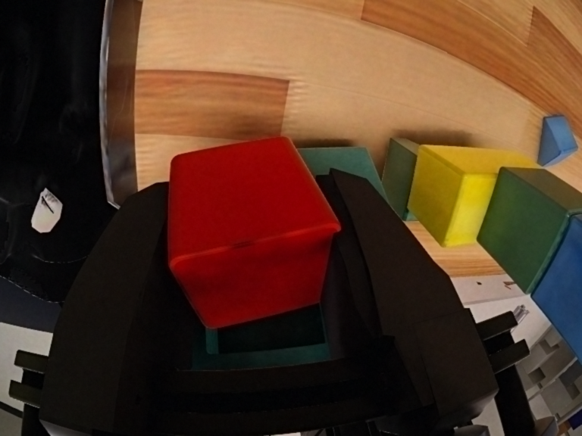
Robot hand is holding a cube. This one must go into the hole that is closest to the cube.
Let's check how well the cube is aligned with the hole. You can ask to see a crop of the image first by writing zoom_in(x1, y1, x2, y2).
zoom_in(130, 146, 420, 436)
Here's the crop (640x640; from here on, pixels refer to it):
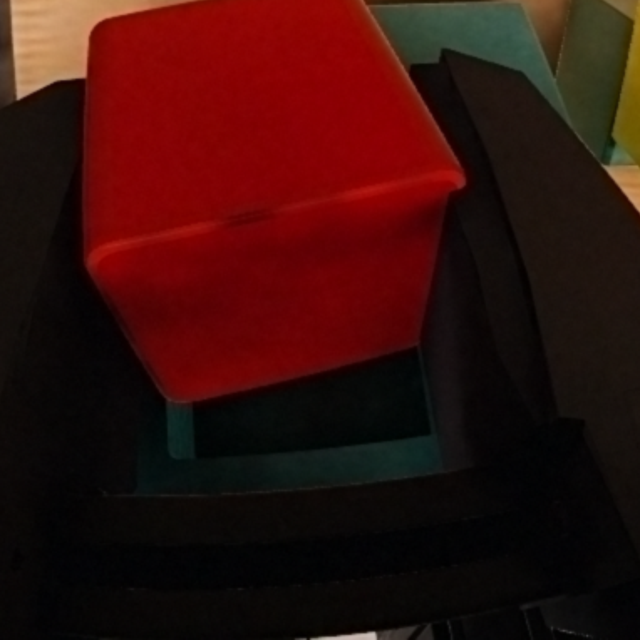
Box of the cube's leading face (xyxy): [144, 158, 428, 408]
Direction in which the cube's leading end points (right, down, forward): [-0.02, 0.70, 0.72]
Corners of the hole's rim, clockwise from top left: (165, 201), (411, 181), (458, 431), (168, 459)
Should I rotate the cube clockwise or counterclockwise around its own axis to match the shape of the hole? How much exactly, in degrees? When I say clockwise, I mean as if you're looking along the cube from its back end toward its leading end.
Clockwise, 9 deg
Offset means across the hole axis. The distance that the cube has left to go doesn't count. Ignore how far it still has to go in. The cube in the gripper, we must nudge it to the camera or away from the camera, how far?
To the camera, 4.1 mm.
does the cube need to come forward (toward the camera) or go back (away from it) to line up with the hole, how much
forward, 4.1 mm
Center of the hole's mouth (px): (299, 312)
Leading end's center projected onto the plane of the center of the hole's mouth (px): (274, 284)
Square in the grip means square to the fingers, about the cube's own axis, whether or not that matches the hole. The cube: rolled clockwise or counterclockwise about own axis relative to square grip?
Counterclockwise
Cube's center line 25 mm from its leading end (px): (247, 111)
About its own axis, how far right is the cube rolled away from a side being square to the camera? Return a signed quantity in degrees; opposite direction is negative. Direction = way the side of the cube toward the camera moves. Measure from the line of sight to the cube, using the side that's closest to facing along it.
5
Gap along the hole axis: 5.3 mm
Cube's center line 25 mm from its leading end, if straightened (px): (252, 154)
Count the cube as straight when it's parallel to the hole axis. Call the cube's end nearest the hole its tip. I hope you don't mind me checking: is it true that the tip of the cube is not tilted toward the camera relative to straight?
No
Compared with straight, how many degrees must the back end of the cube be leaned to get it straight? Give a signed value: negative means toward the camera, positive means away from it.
-12°
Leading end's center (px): (271, 268)
